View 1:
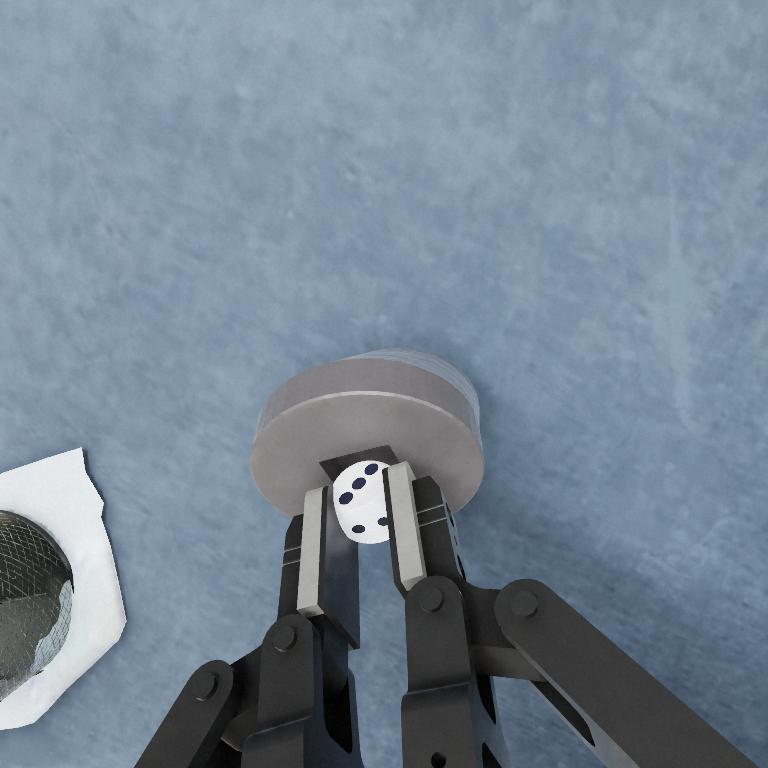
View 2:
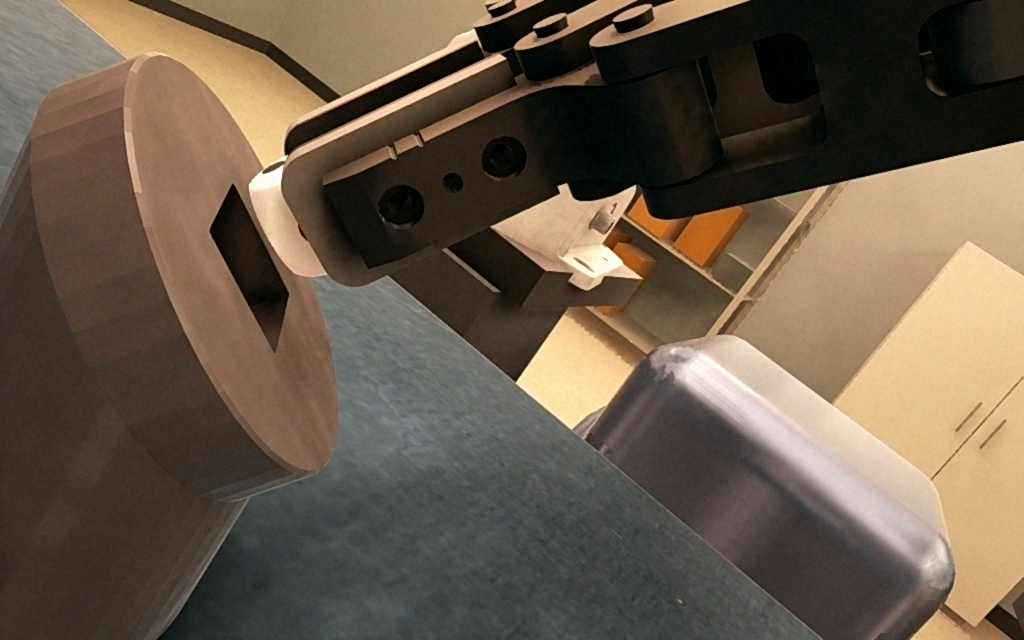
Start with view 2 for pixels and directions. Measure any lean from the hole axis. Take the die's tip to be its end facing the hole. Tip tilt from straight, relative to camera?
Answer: 3.4° toward the camera.
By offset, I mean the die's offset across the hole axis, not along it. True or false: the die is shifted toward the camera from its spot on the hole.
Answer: False
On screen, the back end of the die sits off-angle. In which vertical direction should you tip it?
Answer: Down
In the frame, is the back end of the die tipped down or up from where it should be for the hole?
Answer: up
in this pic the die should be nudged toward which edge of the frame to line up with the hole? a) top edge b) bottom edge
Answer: b
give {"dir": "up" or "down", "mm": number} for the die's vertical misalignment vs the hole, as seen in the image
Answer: {"dir": "up", "mm": 4.4}
